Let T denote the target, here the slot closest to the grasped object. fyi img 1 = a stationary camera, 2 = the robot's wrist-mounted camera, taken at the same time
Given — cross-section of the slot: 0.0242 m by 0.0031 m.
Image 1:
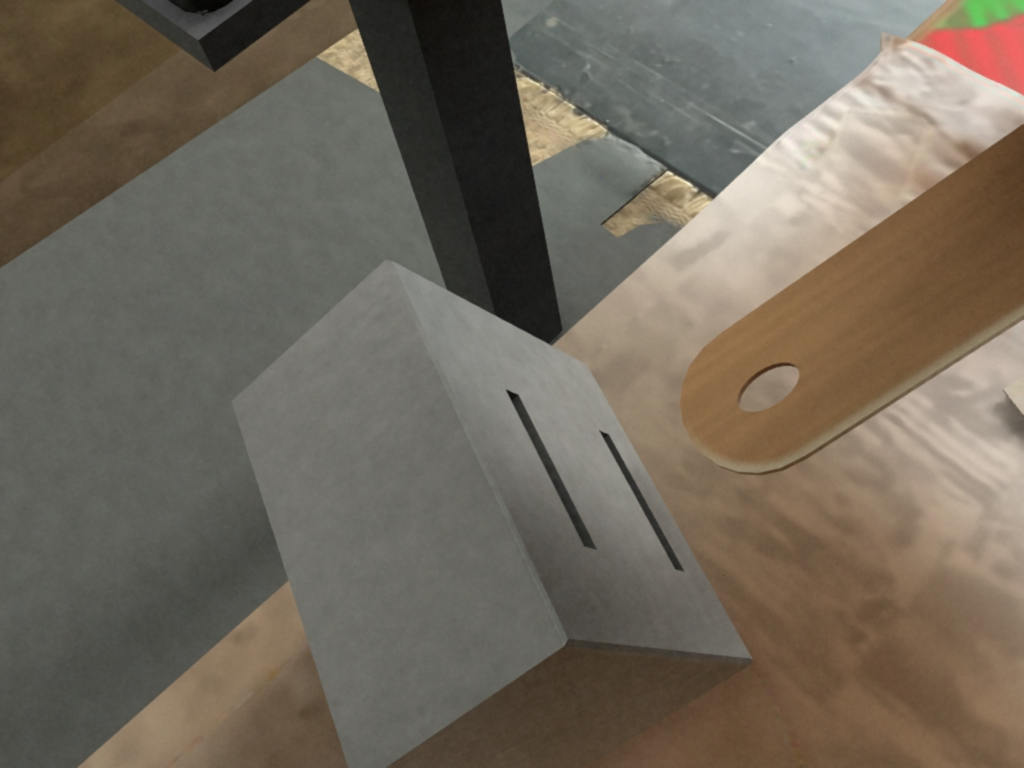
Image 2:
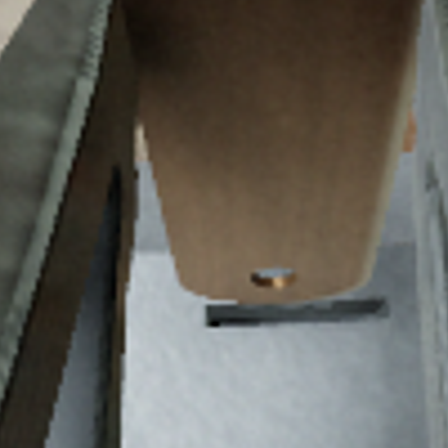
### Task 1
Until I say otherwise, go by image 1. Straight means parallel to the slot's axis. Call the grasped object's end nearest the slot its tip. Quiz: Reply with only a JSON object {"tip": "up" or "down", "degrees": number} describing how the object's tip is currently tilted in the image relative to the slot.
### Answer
{"tip": "up", "degrees": 2.3}
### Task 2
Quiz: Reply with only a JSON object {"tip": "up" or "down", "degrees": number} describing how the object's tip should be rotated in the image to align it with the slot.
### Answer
{"tip": "down", "degrees": 2.3}
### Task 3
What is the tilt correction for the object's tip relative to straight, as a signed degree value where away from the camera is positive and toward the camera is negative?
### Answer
+6.2°
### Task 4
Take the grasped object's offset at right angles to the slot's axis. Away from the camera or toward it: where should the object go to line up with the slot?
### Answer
Toward it
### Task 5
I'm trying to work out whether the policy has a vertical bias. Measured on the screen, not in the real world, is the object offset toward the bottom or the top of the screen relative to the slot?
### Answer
Top
